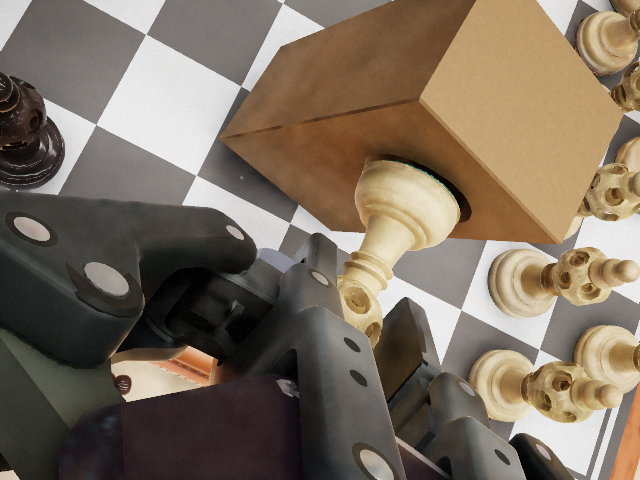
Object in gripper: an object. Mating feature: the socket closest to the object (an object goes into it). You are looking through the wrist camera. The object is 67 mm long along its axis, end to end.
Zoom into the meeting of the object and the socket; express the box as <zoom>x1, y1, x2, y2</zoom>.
<zoom>250, 70, 520, 340</zoom>
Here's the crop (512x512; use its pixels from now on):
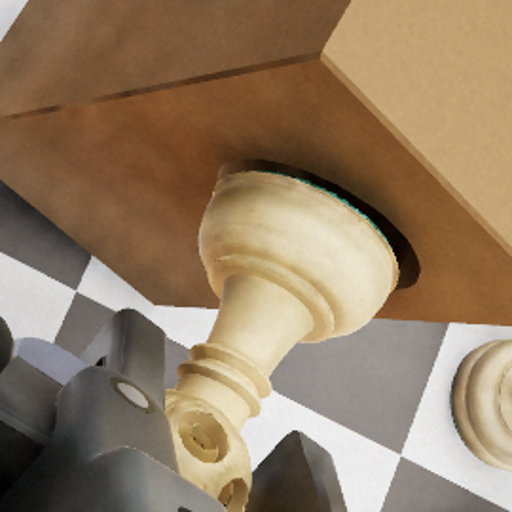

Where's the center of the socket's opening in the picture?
(316, 228)

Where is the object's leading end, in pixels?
(306, 233)

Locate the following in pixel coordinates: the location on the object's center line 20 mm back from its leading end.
(244, 345)

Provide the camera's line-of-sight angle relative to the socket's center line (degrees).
67

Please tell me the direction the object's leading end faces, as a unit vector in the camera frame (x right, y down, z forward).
[0.48, -0.80, 0.37]

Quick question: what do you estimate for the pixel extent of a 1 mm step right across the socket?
6.8

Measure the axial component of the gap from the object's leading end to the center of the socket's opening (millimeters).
3.6

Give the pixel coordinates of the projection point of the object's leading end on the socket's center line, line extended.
(304, 248)

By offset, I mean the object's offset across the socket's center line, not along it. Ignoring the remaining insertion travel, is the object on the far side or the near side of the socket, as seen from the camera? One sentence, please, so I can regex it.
It is on the near side.

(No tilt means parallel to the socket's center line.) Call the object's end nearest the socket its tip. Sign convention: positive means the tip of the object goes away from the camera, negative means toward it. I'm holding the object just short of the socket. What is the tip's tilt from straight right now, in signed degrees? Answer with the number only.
6
